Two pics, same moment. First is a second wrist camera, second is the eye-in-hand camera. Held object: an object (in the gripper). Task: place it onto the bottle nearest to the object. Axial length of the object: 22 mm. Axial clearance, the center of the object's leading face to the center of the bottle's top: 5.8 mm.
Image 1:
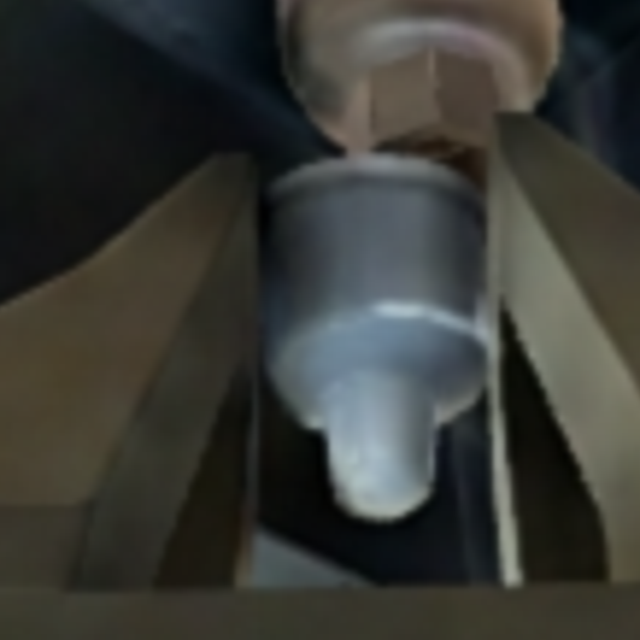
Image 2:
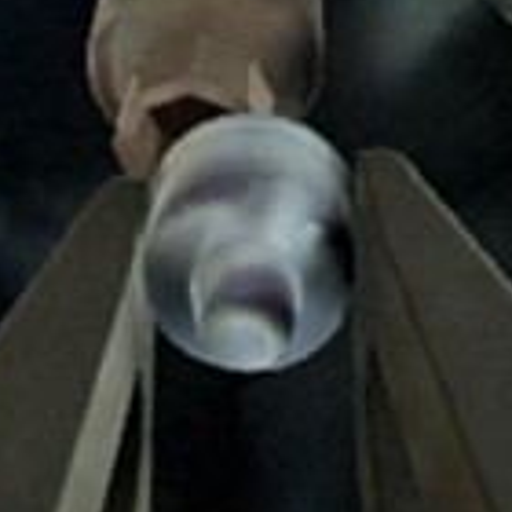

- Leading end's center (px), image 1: [368, 221]
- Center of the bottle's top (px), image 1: [439, 187]
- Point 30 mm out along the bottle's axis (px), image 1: [482, 511]
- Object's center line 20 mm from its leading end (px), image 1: [381, 475]
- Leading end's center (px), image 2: [254, 212]
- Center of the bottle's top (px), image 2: [189, 146]
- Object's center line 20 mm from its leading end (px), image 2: [248, 322]
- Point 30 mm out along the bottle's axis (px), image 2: [148, 376]
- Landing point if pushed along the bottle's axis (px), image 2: [258, 174]
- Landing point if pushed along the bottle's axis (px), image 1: [362, 165]
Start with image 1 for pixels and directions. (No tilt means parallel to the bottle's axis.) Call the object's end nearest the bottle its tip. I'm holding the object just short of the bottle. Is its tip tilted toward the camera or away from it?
Toward the camera.
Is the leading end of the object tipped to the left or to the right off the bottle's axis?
Right
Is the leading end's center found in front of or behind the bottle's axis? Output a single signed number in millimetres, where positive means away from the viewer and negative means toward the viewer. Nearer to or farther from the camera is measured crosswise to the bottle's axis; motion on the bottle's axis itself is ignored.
-3.1
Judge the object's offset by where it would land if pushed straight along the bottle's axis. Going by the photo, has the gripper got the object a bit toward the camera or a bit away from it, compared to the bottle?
A bit toward the camera, 3.1 mm.
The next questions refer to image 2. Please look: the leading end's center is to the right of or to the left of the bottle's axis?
Right
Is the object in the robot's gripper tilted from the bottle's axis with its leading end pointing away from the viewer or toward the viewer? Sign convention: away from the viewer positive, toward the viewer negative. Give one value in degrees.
11
